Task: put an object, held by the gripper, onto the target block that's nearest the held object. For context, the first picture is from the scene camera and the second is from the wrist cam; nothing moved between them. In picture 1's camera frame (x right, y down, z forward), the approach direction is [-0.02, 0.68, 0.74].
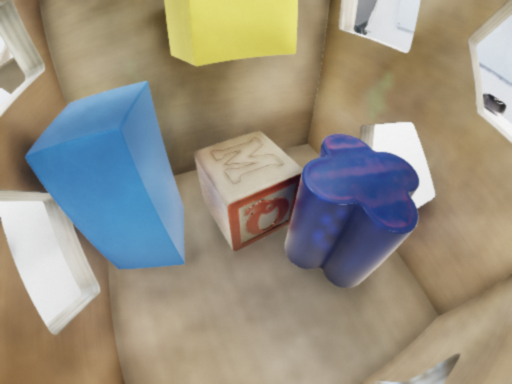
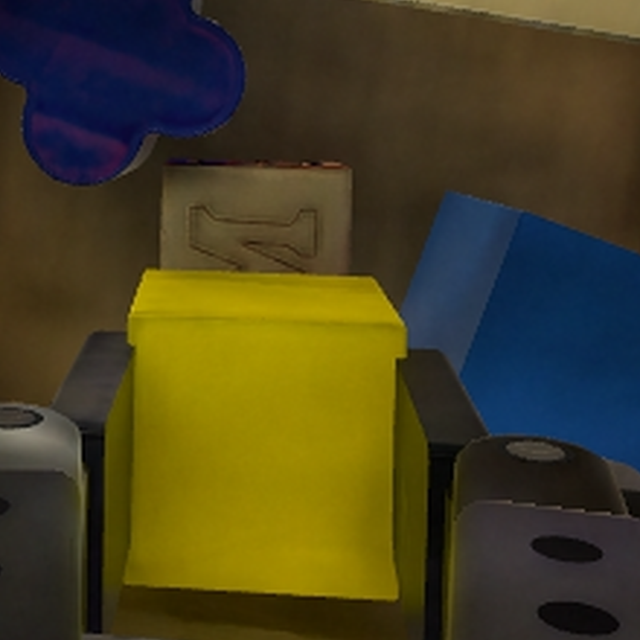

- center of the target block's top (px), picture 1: [246, 159]
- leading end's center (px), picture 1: [227, 51]
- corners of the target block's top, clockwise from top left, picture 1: [192, 150], [260, 128], [307, 171], [227, 206]
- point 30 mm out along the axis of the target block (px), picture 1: [246, 75]
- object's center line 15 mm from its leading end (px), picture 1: [225, 6]
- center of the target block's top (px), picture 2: [254, 261]
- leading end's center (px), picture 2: [255, 386]
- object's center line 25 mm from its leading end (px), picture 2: [261, 444]
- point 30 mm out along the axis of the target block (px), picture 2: [260, 283]
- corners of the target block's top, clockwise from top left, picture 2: [161, 161], [353, 166], [349, 363], [157, 355]
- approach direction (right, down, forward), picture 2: [0.09, 0.02, 1.00]
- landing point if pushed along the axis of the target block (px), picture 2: [250, 343]
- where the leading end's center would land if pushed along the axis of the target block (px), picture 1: [231, 141]
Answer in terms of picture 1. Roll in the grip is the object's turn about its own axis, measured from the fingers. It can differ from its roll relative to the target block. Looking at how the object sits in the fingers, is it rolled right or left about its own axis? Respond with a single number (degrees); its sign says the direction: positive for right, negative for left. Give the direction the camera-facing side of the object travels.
0
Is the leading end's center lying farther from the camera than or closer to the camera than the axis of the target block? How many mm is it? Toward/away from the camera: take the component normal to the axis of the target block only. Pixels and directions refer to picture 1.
farther, 11.7 mm
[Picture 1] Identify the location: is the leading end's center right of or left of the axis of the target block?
left
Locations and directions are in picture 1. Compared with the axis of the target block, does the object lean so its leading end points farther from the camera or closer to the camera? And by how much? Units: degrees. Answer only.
closer, 3°
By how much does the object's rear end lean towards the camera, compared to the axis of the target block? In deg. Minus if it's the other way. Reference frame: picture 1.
-3
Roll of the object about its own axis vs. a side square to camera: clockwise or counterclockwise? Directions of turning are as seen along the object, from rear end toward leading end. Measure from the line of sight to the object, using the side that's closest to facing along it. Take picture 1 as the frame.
counterclockwise
